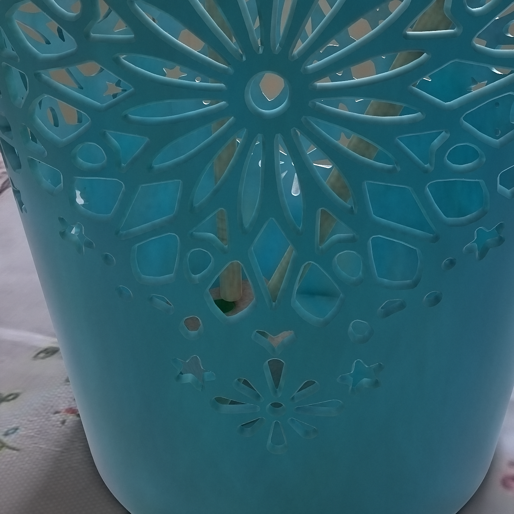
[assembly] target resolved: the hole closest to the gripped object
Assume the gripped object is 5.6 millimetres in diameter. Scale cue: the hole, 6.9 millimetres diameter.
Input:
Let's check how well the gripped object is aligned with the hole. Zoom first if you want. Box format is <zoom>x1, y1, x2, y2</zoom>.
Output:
<zoom>180, 240, 280, 340</zoom>
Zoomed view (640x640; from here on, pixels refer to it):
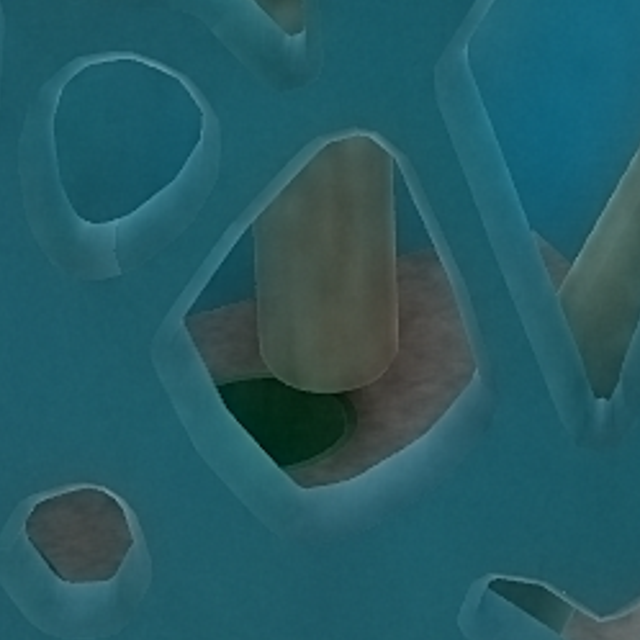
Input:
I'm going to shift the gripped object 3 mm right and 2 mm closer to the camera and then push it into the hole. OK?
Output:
No. That move goes the wrong way. Move the gripped object 3 mm left and 2 mm closer to the camera. Then push it straight in.
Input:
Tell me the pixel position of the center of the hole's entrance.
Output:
[260, 423]
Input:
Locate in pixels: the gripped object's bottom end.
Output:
[330, 366]
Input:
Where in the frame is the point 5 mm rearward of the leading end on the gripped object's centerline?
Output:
[325, 260]
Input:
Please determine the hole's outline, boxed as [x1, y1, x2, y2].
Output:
[174, 378, 346, 469]
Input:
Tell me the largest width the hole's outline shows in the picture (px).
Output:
173 px
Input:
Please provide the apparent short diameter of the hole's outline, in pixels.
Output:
91 px
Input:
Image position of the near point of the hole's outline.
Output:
[262, 469]
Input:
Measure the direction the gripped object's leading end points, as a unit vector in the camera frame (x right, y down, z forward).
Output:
[0.02, 0.87, 0.48]
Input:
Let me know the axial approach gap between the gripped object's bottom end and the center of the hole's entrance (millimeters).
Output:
1 mm
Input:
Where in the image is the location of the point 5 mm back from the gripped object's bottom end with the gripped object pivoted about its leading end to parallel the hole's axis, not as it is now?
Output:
[324, 259]
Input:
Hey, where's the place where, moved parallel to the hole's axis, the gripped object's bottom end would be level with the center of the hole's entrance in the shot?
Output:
[331, 394]
